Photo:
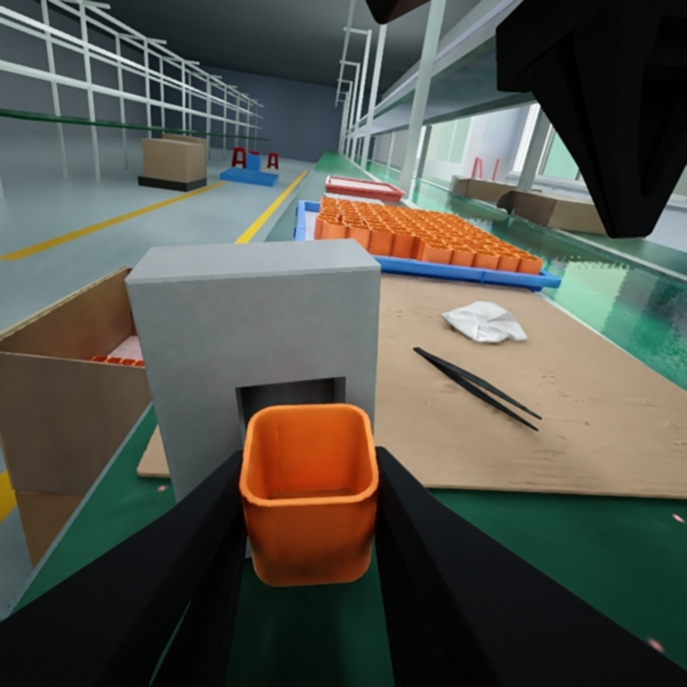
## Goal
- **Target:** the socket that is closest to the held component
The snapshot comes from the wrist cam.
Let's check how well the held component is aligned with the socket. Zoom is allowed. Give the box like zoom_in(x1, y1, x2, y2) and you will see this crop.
zoom_in(130, 280, 420, 570)
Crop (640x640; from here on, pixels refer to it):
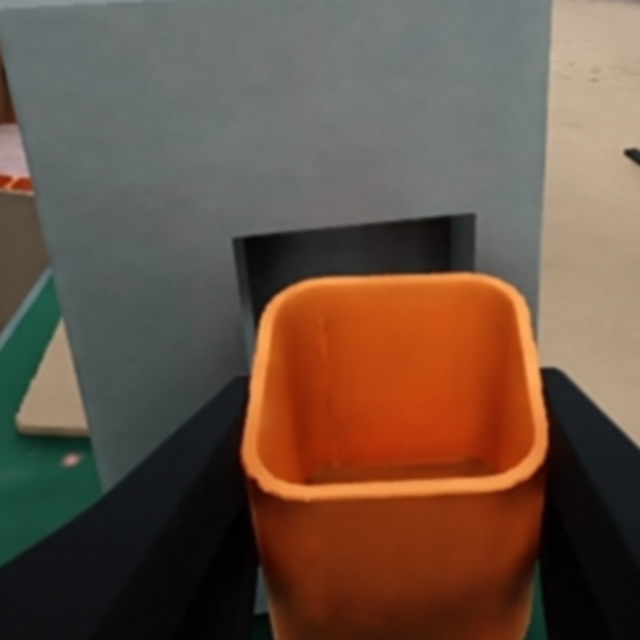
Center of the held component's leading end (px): (398, 371)
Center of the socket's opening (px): (362, 333)
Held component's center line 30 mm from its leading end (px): (401, 578)
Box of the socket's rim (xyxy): [231, 212, 475, 445]
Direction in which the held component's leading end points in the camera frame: [-0.07, -0.54, 0.84]
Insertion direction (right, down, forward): [-0.20, -0.43, 0.88]
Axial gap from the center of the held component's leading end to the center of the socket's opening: 9.5 mm
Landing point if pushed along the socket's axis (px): (389, 328)
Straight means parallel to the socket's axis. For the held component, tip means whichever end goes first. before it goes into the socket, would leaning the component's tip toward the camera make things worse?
yes
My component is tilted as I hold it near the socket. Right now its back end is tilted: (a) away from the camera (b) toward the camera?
a
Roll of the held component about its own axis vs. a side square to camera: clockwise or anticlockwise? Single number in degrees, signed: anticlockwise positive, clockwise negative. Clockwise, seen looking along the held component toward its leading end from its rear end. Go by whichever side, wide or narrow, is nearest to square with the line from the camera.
1
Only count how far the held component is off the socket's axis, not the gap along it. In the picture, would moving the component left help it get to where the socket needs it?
Yes
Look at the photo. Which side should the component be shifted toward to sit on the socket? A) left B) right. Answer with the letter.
A
